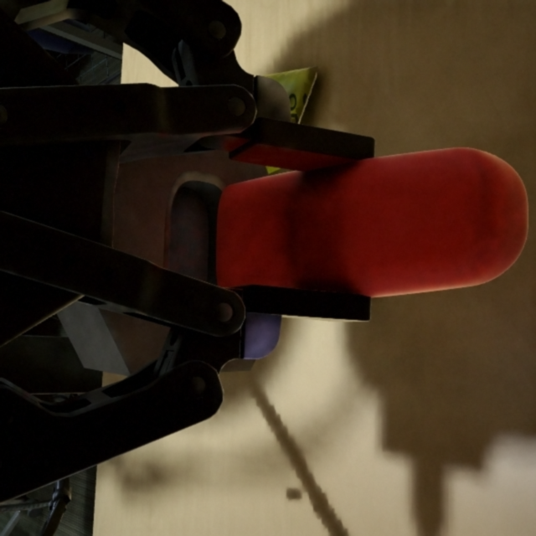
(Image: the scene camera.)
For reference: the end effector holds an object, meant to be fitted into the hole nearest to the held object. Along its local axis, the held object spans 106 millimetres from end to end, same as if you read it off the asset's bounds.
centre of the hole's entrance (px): [200, 250]
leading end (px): [238, 244]
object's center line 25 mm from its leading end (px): [285, 238]
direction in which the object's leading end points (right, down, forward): [-0.64, 0.05, 0.77]
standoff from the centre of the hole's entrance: 2 mm
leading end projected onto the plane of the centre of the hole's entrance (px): [234, 244]
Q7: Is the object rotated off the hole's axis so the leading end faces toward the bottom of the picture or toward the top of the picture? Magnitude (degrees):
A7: 1° down
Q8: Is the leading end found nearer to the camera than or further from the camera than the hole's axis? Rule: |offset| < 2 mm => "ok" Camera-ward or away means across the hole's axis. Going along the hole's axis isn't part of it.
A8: further
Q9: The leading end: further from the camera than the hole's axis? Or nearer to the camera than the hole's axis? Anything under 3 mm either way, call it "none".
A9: further
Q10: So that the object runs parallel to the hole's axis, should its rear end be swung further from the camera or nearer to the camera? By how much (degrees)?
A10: 1° further
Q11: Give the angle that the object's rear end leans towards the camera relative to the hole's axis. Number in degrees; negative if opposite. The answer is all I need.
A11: 1
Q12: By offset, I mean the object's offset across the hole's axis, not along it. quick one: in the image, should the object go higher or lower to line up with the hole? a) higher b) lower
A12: b
